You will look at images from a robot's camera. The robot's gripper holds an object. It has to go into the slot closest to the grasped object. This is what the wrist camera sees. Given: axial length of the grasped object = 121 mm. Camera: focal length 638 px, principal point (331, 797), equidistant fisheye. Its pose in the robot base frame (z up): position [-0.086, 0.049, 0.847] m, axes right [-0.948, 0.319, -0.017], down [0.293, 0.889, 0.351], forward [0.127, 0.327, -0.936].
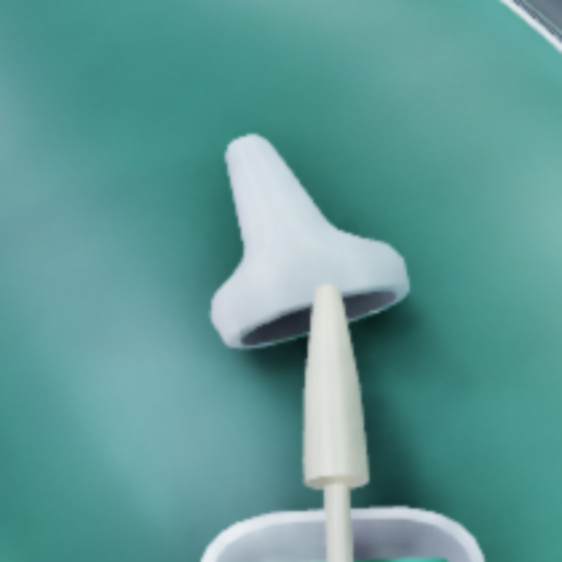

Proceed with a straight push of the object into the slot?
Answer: No. Swing the object's back end 15° to the right and 9° further from the camera, pivoting on its leading end. Move the object 2.1 mm to the left and 13.6 mm further from the camera. Then push it straight in.
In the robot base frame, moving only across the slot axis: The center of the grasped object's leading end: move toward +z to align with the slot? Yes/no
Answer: no
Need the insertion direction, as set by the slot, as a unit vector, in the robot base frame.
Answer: [0.00, -1.00, 0.00]
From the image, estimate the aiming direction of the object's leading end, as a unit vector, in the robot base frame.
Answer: [-0.28, -0.95, -0.12]
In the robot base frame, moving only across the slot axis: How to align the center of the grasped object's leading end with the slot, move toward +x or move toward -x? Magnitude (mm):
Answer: +x, 0.6 mm
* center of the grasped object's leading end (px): (327, 290)
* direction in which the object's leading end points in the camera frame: [-0.04, -0.97, -0.23]
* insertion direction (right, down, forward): [-0.32, -0.89, -0.33]
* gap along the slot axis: 2.5 mm
